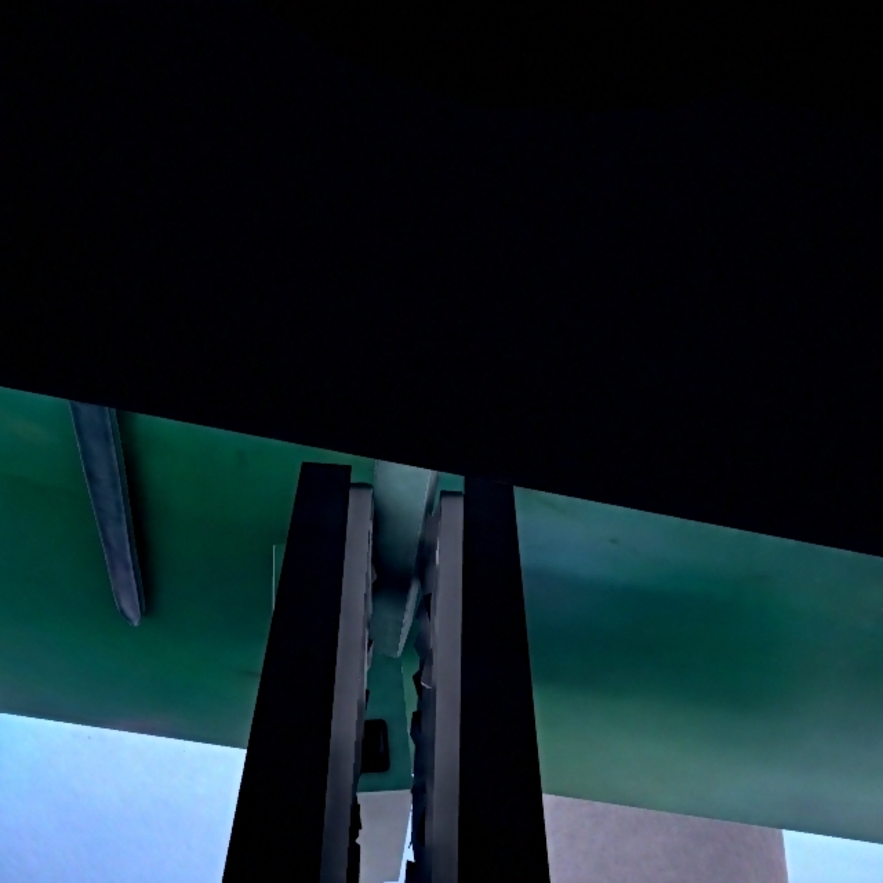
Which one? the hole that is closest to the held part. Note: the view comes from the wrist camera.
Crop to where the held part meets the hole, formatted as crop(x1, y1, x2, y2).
crop(210, 390, 660, 840)
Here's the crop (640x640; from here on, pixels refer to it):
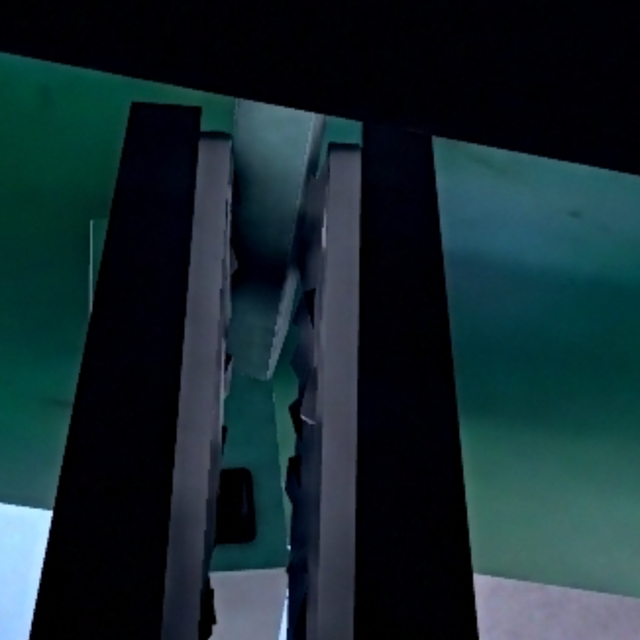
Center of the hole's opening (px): [215, 506]
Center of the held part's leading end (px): [248, 345]
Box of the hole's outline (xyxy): [183, 474, 248, 538]
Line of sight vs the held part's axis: 30°
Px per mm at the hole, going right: 10.8
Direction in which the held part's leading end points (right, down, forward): [-0.12, 0.64, 0.76]
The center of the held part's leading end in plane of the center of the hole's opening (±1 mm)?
No
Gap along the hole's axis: 27.7 mm
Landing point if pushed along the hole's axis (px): [232, 513]
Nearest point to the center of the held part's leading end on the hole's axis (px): [229, 337]
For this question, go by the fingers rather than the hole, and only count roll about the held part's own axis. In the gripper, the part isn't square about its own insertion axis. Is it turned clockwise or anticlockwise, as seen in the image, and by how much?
clockwise, 16°
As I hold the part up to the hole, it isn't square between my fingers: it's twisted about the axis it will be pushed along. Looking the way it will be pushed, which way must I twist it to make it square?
Counterclockwise
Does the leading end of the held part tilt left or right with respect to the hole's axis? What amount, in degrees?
1° left
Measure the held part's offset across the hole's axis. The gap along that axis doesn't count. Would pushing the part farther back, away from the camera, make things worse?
No
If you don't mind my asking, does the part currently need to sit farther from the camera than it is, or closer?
farther
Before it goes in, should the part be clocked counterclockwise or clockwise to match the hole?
counterclockwise
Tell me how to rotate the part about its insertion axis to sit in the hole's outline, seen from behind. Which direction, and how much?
Counterclockwise, 21 degrees
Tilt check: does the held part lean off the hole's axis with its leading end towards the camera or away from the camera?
Away
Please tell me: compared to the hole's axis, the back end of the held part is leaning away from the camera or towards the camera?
Towards
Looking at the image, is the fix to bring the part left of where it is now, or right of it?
The fix is to bring it left.
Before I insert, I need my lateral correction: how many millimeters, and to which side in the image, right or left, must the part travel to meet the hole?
1.6 mm, left
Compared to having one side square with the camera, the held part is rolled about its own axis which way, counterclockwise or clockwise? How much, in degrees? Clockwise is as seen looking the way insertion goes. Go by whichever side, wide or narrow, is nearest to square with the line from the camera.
10° clockwise
